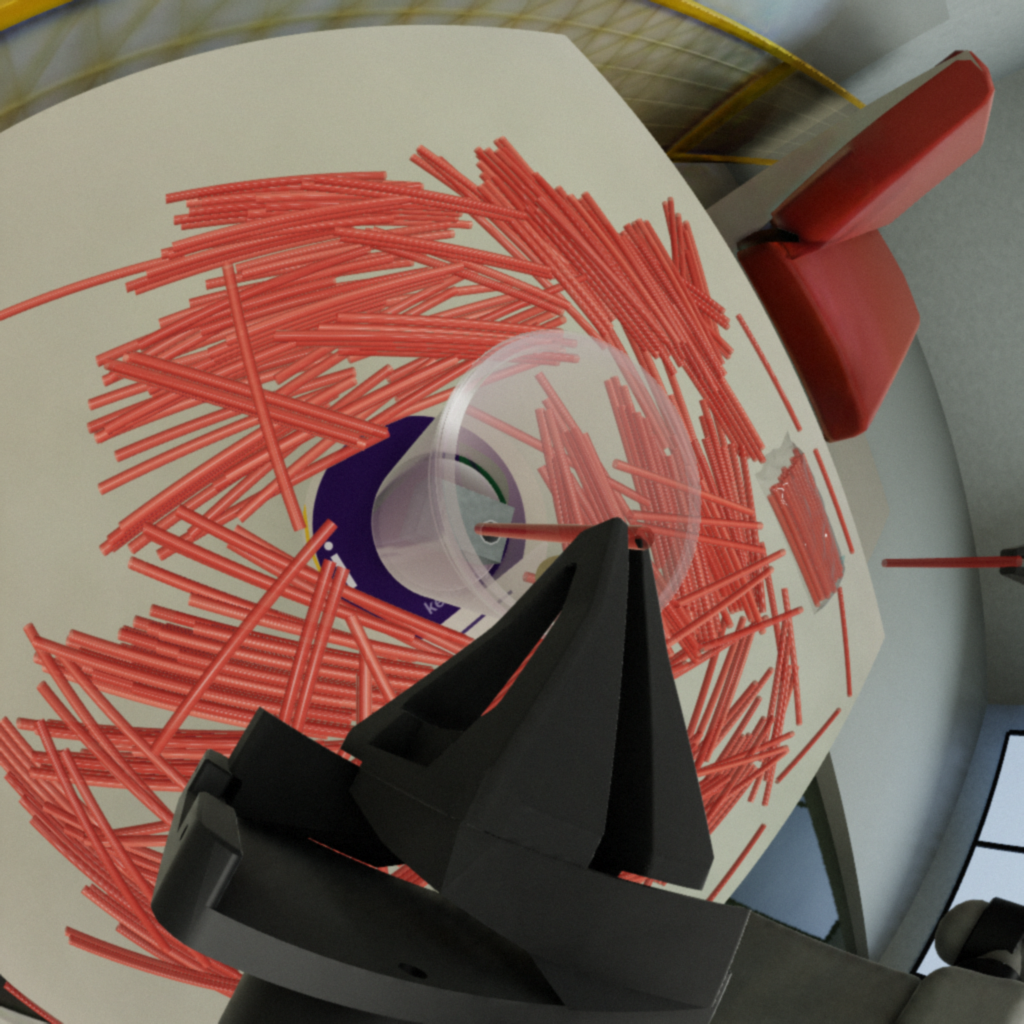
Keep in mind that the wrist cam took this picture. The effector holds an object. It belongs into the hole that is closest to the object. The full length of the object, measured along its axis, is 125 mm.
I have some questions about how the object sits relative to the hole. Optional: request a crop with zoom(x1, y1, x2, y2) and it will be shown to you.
zoom(430, 480, 530, 580)
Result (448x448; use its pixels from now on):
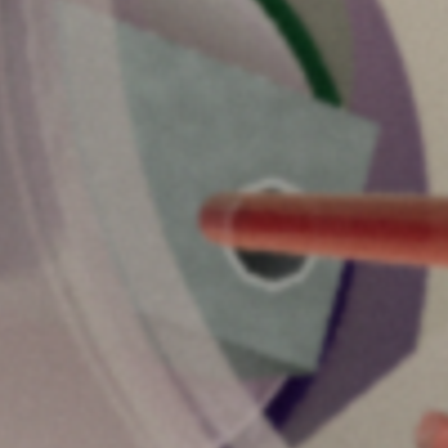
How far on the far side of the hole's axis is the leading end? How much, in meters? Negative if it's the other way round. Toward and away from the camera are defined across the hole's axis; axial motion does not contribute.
-0.0058
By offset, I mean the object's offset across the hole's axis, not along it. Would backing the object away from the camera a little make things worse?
No
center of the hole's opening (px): (272, 234)
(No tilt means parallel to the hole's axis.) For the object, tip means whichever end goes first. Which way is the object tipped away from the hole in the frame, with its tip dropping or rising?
rising
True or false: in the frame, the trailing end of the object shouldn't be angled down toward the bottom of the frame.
True
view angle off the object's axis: 17°
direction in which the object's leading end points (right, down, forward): [-0.36, 0.01, 0.93]
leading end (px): (224, 218)
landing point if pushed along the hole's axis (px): (217, 220)
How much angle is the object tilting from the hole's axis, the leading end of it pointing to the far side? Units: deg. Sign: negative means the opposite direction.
8
